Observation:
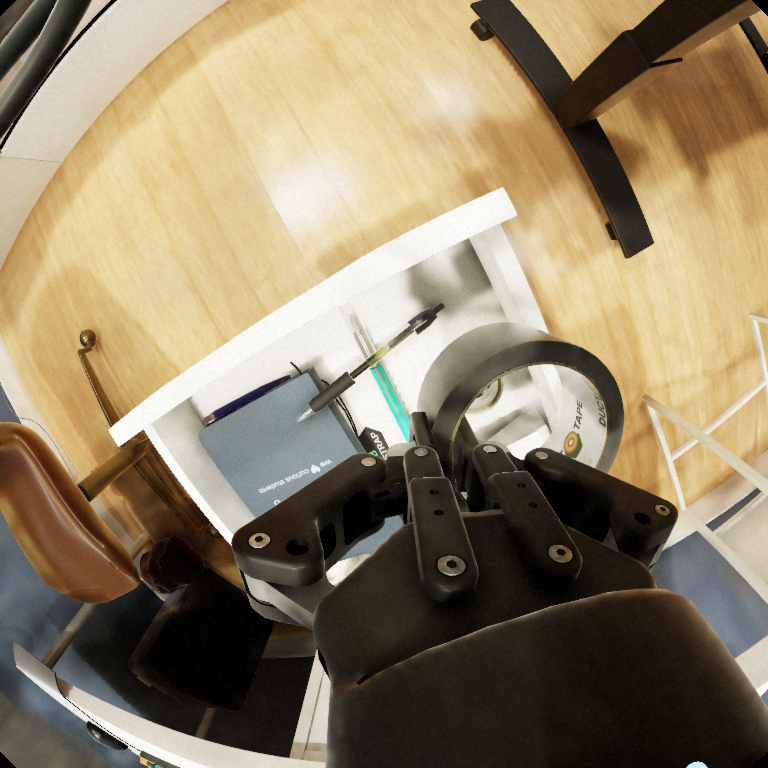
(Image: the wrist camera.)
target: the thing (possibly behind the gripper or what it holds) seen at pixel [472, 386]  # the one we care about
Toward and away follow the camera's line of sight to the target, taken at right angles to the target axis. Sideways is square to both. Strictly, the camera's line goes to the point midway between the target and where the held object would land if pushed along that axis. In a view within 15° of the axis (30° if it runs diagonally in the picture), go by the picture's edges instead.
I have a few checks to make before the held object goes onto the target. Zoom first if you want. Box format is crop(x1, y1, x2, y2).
crop(330, 270, 620, 560)
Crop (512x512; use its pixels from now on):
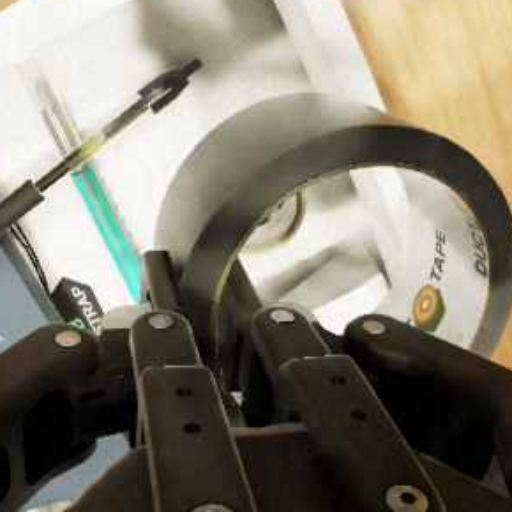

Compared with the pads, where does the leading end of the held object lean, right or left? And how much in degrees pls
0°

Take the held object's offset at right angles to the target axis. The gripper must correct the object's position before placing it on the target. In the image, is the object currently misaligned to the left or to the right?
To the right

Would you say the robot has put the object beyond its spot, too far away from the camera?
No

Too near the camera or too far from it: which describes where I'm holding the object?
Too near the camera.

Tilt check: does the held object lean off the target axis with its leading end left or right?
left

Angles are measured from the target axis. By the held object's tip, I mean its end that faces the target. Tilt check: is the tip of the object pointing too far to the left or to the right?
left
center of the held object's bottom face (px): x=303, y=243
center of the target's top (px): x=251, y=206
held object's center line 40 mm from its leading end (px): x=349, y=299
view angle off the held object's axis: 29°
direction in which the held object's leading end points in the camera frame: [-0.02, -0.31, 0.95]
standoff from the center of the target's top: 71.5 mm
